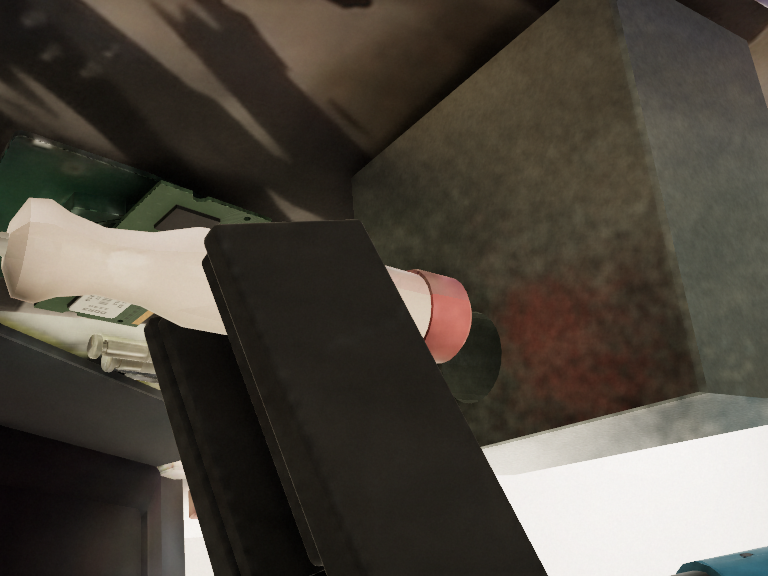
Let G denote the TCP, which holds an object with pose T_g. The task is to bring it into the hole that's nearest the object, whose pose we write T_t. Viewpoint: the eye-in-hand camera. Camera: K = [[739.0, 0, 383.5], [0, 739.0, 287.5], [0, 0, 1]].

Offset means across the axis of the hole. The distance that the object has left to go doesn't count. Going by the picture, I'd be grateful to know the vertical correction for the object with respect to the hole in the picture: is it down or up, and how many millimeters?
Down, 5.9 mm
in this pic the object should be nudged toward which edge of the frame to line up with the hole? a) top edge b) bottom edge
b
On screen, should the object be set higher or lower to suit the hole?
lower
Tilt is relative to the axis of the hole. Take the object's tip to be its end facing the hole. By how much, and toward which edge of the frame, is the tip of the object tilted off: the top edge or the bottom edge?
2° toward the bottom edge
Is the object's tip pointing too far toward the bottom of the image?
Yes
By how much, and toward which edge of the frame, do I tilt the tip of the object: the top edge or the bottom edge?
2° toward the top edge
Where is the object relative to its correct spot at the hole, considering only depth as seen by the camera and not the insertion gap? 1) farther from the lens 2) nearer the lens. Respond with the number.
2
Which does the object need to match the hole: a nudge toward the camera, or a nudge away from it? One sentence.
It needs a nudge away from the camera.
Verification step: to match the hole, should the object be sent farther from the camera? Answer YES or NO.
YES
